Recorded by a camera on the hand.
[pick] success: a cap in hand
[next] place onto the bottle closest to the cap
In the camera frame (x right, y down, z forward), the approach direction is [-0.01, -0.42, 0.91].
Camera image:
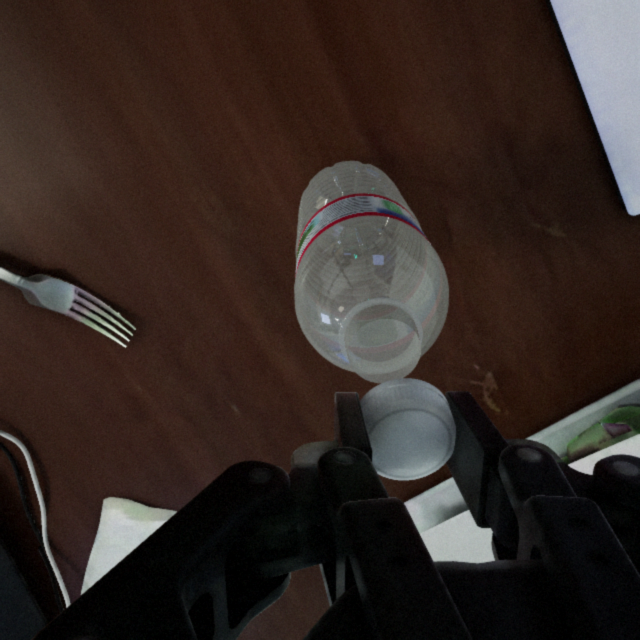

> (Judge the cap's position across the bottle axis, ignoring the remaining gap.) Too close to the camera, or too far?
Too far.

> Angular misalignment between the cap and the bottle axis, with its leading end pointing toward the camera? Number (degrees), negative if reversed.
1
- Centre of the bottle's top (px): (384, 352)
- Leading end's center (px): (401, 418)
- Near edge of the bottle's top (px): (376, 319)
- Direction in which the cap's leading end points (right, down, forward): [-0.03, -0.44, 0.90]
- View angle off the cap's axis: 37°
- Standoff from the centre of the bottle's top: 2.73 cm
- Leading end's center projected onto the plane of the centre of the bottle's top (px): (389, 372)
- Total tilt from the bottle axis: 1°
